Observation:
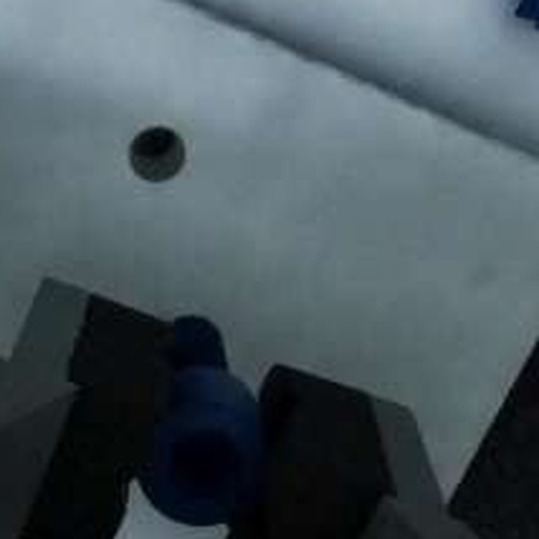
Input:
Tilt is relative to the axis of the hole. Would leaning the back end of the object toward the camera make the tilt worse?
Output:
Yes

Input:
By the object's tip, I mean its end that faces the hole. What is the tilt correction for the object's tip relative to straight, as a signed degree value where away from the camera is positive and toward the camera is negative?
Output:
-7°

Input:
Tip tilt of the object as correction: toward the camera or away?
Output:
As correction, the tip should be tilted 7° toward the camera.

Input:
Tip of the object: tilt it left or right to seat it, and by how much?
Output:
Left by 3°

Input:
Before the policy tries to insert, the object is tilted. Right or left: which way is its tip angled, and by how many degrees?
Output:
Right, 3 degrees

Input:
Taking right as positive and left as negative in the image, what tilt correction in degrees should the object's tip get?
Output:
-3°

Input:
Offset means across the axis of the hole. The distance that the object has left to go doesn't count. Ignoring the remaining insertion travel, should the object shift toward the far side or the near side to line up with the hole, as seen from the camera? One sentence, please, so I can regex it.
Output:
It should shift toward the near side.

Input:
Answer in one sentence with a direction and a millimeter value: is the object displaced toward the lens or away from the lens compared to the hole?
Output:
It is displaced 16.1 mm away from the lens.
